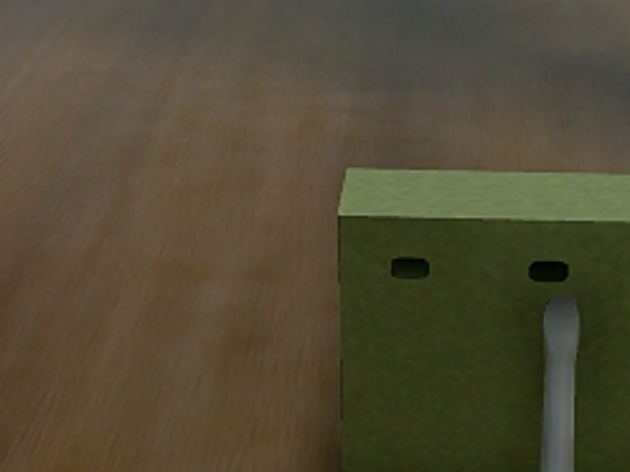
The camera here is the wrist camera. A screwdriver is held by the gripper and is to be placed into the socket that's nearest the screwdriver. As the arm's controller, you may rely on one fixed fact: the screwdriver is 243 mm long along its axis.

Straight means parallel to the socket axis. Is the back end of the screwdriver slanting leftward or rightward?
It slants leftward.

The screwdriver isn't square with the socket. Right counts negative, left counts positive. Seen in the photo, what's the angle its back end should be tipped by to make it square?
-3.7°

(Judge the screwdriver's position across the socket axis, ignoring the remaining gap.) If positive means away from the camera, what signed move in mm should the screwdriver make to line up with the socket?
-3 mm

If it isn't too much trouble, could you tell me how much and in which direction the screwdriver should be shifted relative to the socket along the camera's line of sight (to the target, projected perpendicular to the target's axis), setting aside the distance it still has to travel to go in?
3 mm toward the camera

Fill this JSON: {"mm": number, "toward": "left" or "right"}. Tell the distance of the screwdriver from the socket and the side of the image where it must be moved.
{"mm": 2, "toward": "left"}
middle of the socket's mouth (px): (548, 271)
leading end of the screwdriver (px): (562, 298)
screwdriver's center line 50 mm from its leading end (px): (556, 451)
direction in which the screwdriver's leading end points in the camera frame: [0.09, -0.49, 0.86]
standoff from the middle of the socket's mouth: 5 mm
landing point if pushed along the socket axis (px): (560, 286)
